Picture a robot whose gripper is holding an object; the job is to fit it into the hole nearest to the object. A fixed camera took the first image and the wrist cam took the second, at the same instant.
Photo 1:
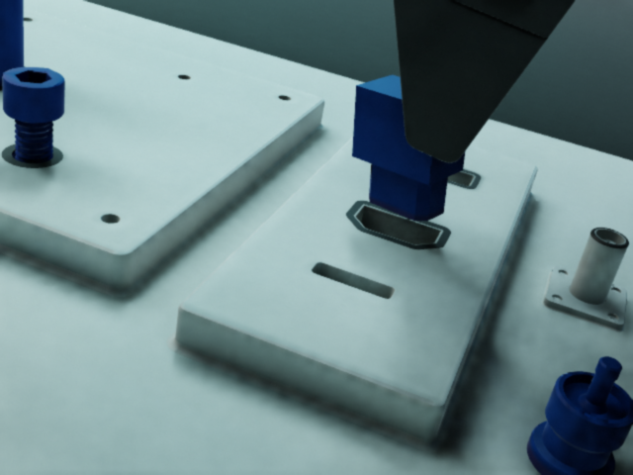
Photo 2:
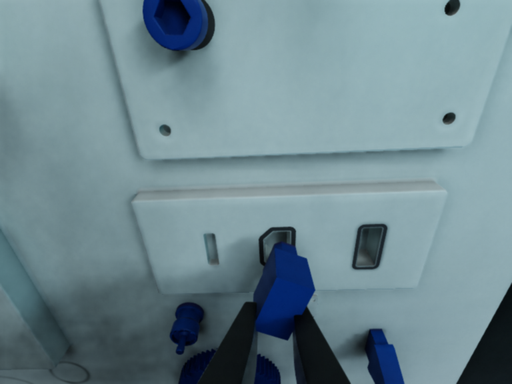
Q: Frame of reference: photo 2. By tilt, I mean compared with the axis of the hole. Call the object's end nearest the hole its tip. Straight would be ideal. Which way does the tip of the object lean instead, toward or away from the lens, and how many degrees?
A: Away from the lens, 8°

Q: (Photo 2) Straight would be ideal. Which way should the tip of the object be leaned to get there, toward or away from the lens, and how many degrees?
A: Toward the lens, 8°
